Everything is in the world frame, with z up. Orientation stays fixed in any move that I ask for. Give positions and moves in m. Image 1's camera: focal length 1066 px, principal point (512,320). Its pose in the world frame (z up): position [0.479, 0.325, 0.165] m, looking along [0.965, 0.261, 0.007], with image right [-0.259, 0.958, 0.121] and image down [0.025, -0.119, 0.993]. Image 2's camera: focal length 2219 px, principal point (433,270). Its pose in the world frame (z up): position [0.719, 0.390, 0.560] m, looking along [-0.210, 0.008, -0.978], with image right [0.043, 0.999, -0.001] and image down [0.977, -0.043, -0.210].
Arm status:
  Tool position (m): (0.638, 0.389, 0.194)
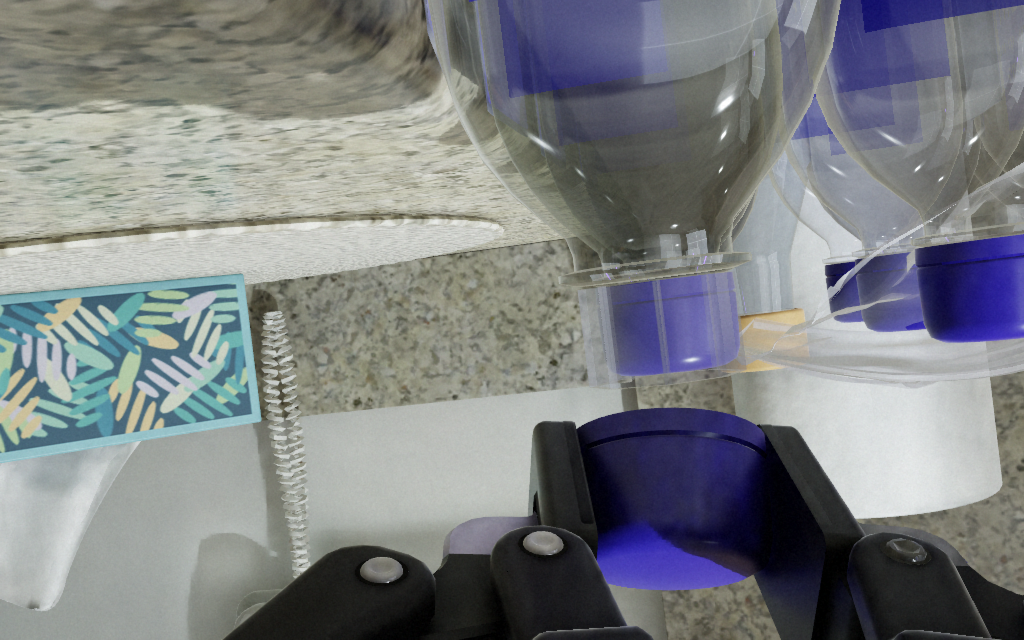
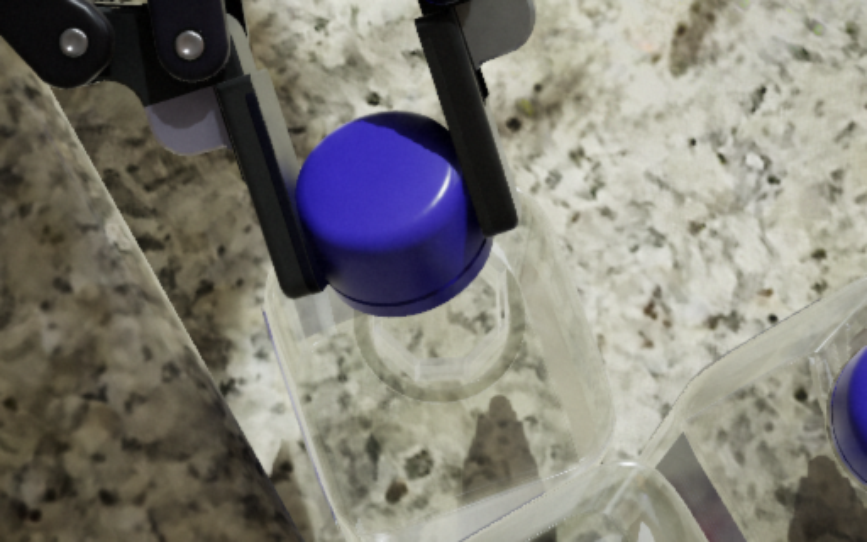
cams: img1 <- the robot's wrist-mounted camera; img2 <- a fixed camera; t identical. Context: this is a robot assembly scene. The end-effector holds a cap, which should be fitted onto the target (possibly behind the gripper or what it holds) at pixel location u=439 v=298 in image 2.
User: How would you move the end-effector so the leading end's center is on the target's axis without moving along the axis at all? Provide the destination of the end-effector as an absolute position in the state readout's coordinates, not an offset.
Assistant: (0.646, 0.394, 0.194)
